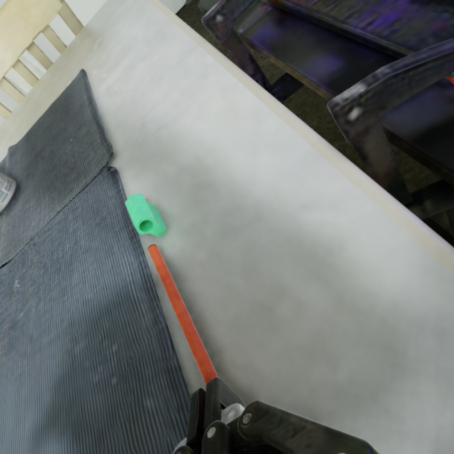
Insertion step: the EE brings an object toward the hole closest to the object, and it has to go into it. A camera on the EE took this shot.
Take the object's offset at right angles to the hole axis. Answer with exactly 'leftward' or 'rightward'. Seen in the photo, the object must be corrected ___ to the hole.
rightward
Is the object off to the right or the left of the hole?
It's off to the left.
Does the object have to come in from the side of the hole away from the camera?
Yes
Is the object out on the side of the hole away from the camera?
Yes
